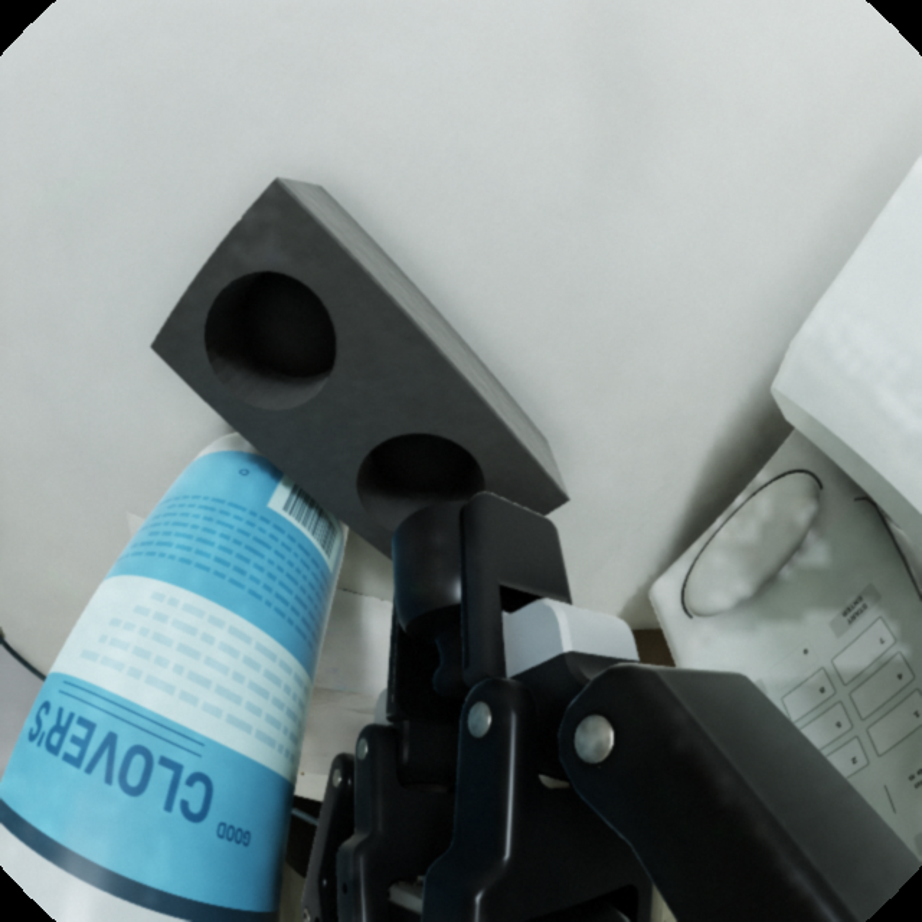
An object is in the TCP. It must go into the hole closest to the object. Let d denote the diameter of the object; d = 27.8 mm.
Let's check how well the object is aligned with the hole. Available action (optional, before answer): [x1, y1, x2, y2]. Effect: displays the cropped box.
[310, 350, 620, 660]
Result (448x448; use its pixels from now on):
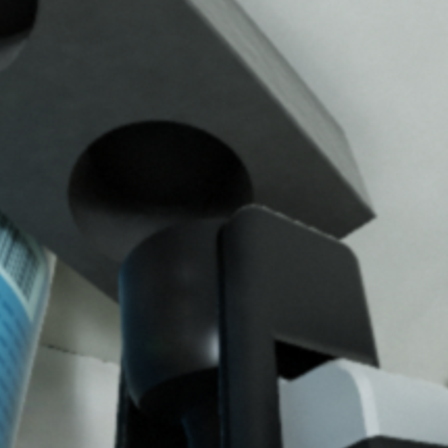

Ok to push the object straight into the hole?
No. Tilt the object's tail end 7° to the left and 15° toward the viewer, pivoting on its leading end. Shift the object 7.9 mm to the left and 2.2 mm toward the viewer. Then guide it straight in.

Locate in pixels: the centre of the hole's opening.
[160, 202]

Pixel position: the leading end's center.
[205, 267]

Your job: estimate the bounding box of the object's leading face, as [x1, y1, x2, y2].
[118, 213, 291, 309]

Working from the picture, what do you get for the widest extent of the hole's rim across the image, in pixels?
186

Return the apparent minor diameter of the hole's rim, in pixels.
150

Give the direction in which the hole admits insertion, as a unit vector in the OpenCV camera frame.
[-0.03, -0.54, 0.84]

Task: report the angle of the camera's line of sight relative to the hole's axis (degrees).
37

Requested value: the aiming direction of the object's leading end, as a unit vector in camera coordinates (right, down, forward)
[-0.13, -0.73, 0.67]

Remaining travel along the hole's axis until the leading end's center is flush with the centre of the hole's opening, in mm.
13.8 mm

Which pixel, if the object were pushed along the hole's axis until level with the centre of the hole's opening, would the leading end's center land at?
[204, 214]
